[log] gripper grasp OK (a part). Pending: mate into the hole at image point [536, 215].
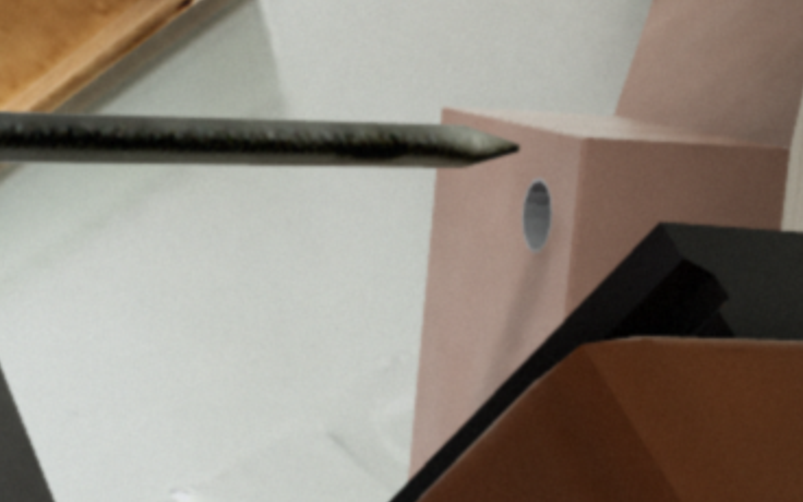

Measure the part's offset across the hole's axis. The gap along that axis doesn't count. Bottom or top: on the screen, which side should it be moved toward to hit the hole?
bottom
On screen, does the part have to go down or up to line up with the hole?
Down
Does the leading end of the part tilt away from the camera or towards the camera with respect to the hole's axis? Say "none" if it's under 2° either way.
away
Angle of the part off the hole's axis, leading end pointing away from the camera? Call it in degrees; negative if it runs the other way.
+26
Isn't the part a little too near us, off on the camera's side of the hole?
Yes
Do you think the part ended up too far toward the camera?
Yes
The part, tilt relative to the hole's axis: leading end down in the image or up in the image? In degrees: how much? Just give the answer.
2° up
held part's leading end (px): (516, 147)
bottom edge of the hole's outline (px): (534, 249)
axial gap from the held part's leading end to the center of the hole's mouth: 9.3 mm
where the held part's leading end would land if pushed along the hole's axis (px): (598, 152)
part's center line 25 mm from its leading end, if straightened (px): (291, 135)
